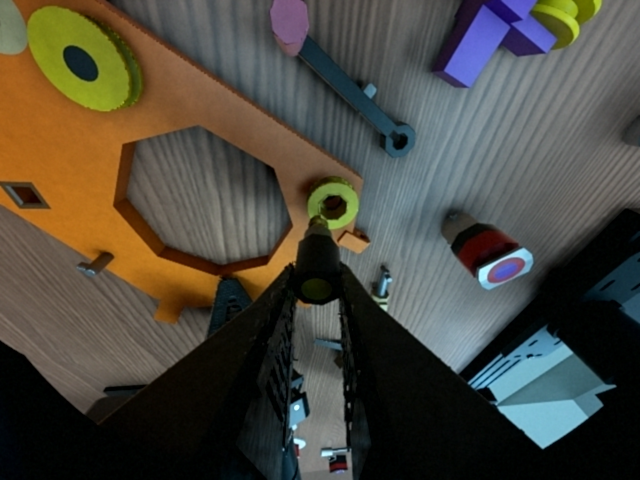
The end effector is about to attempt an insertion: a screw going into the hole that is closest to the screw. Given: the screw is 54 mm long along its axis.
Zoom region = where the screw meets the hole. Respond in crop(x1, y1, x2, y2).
crop(260, 180, 370, 290)
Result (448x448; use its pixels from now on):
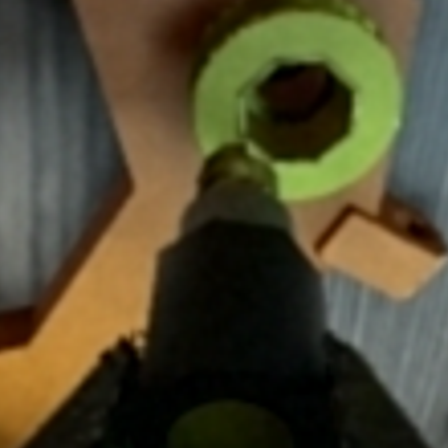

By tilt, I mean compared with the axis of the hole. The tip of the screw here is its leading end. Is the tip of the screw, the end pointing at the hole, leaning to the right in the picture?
Yes

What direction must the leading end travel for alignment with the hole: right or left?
Right

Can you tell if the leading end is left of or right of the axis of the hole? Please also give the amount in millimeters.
Left, 11.0 mm

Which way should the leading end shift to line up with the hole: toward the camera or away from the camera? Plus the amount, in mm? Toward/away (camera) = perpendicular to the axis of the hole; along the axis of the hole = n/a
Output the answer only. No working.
Toward, 0.5 mm

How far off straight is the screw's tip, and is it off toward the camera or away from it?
2°, away from the camera
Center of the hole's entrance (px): [298, 113]
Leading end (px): [238, 172]
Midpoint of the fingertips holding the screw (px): [233, 385]
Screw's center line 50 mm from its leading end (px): [231, 420]
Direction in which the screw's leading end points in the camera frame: [0.01, -0.58, 0.81]
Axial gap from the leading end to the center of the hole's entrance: 12.4 mm
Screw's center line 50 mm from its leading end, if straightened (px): [280, 423]
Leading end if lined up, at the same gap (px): [309, 153]
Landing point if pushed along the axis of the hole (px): [231, 132]
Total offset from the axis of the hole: 11.0 mm
